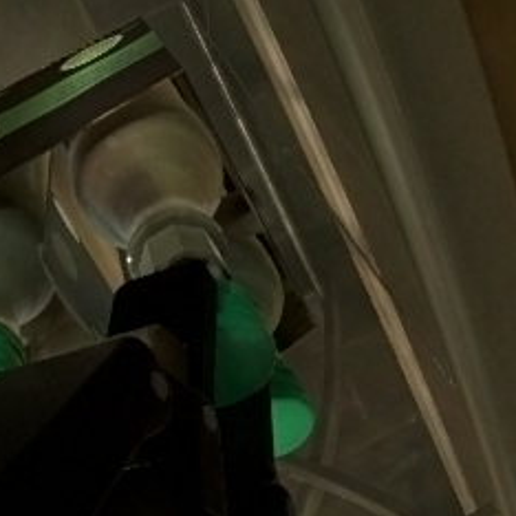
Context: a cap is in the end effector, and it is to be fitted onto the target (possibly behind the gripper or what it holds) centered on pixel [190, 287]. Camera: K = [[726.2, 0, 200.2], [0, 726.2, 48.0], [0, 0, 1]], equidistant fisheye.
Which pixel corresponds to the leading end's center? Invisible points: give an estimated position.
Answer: (204, 322)

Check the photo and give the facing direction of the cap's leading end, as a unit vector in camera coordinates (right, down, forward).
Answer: [-0.22, -0.30, 0.93]

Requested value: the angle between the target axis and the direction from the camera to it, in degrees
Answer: 34

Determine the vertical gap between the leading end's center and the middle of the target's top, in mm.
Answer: 8.4

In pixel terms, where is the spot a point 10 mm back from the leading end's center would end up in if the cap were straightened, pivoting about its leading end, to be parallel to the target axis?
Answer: (214, 347)

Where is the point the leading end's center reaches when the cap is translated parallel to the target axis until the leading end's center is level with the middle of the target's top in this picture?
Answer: (196, 302)

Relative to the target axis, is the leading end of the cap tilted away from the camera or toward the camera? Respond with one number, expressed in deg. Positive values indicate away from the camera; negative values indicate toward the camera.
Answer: -4

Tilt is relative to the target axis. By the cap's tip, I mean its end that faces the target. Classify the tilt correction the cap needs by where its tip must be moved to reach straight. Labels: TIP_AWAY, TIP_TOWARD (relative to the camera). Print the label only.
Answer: TIP_AWAY

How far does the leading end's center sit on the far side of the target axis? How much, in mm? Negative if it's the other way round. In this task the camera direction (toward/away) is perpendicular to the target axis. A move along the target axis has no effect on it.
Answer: 4.8

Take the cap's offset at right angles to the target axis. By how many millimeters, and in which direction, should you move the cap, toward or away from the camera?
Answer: 4.8 mm toward the camera

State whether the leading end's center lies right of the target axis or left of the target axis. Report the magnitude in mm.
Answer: 0.1 mm right
